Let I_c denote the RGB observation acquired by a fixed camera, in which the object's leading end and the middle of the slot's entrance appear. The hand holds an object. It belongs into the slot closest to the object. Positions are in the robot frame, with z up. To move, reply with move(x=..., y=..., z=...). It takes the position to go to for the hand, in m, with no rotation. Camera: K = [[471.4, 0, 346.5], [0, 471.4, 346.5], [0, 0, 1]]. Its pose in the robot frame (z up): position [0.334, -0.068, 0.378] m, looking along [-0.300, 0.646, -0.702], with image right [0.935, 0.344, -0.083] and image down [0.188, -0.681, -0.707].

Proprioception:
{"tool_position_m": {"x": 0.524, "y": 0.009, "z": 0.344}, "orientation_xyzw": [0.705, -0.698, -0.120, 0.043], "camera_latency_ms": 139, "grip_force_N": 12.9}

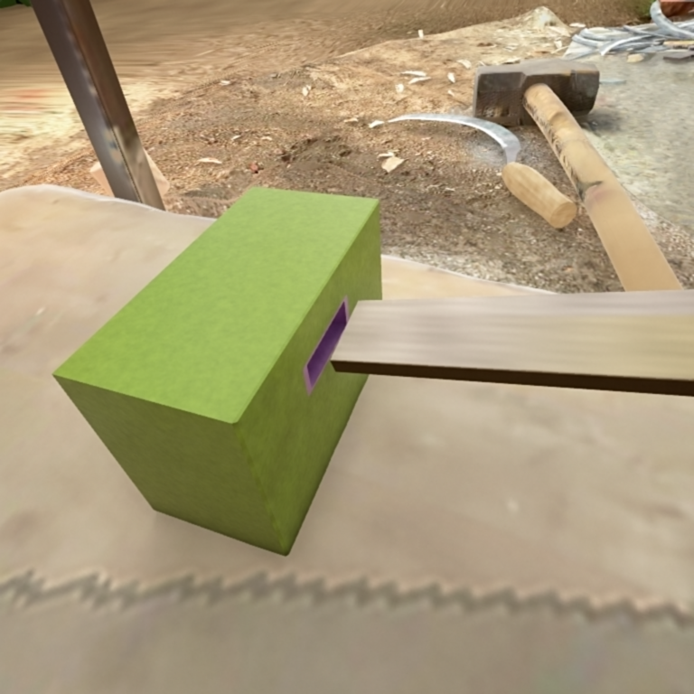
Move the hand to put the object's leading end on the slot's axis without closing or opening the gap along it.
move(x=0.524, y=0.009, z=0.340)
